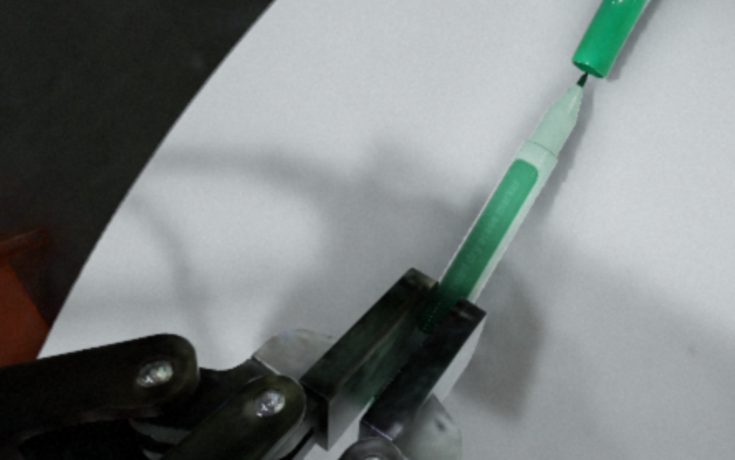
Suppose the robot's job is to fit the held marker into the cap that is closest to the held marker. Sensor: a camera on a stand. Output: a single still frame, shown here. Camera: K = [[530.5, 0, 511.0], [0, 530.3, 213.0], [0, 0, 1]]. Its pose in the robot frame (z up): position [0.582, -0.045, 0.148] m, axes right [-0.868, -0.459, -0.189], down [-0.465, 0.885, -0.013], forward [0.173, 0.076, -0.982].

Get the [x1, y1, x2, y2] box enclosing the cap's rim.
[572, 61, 603, 78]

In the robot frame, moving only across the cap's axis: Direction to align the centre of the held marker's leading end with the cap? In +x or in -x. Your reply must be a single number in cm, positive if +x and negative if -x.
0.00

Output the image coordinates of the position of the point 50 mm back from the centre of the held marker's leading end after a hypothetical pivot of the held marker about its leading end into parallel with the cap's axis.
[502, 239]

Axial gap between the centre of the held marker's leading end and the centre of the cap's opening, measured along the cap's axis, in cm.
0.03 cm

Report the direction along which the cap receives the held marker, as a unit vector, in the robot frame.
[0.00, -1.00, 0.04]

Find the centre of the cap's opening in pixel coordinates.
[588, 69]

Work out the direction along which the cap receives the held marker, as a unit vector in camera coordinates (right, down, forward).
[0.45, -0.89, -0.12]

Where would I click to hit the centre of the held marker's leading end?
[587, 71]

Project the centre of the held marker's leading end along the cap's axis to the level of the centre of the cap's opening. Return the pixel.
[588, 70]

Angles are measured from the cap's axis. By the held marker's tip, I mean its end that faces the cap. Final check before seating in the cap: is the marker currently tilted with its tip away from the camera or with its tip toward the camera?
It is tilted with its tip 13° away from the camera.

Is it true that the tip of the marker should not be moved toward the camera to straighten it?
No

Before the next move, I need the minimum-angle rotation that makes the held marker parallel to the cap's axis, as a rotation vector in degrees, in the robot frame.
[-14, 0, 1]

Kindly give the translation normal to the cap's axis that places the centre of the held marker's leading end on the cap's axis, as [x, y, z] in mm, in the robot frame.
[0.0, 0.0, 0.8]

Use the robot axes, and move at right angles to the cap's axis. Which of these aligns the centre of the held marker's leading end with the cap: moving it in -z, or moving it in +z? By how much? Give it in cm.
+z, 0.08 cm

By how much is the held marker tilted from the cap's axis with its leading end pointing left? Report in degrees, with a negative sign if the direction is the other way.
-4

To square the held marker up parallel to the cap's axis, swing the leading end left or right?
left

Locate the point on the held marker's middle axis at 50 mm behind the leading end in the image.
[490, 235]

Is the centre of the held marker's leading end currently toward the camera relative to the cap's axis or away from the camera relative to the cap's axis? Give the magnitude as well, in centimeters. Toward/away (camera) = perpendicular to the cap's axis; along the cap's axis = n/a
Can't tell exactly from this view: somewhere between 0.40 cm toward and 0.60 cm away. A closer look or another angle would help.

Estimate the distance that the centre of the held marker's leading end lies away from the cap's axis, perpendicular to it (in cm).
0.08 cm
